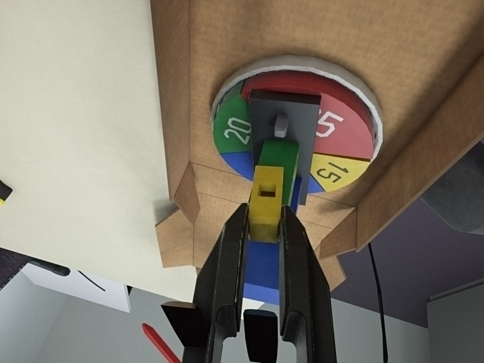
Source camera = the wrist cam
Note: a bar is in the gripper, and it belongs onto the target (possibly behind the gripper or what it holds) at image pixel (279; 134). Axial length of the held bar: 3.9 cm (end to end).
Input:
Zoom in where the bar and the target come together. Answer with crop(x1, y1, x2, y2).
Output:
crop(190, 100, 340, 250)
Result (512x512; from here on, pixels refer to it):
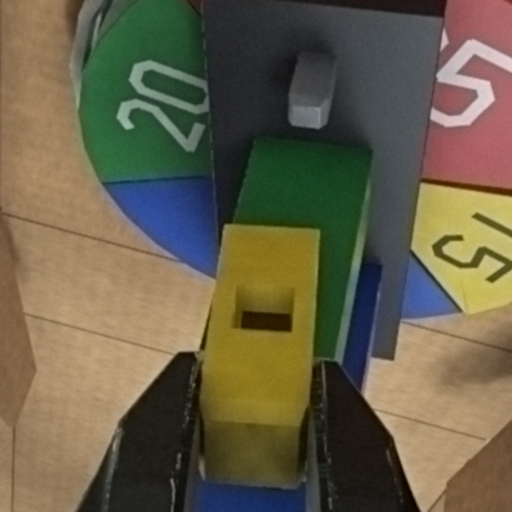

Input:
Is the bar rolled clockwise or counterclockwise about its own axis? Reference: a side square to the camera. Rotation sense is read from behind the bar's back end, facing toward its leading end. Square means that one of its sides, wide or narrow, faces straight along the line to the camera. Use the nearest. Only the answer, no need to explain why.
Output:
counterclockwise

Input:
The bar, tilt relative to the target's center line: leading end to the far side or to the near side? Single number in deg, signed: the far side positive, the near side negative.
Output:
15

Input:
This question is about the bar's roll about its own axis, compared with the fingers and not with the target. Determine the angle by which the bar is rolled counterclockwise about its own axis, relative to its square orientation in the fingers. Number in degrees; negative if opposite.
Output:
1

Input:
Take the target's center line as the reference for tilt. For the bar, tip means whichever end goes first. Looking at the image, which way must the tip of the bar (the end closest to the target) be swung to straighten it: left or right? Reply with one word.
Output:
right

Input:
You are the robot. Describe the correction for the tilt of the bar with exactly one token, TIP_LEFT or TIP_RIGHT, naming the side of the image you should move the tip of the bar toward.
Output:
TIP_RIGHT

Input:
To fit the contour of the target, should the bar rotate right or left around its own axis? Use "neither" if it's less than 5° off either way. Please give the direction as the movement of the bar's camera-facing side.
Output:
neither

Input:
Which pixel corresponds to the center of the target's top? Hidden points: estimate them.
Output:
[305, 117]

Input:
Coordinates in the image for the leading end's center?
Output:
[270, 262]

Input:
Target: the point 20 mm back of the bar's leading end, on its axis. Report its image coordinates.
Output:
[261, 353]

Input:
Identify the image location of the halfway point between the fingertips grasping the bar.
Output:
[256, 364]

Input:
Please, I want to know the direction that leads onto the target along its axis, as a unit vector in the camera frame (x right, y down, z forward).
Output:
[0.23, -0.80, 0.56]

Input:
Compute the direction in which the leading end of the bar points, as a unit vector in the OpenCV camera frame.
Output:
[0.12, -0.64, 0.76]

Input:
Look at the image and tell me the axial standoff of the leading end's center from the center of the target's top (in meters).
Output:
0.031

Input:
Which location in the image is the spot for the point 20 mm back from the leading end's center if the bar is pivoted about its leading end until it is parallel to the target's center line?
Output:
[244, 373]

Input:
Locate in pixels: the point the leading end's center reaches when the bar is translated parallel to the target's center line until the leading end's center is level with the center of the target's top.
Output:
[305, 115]
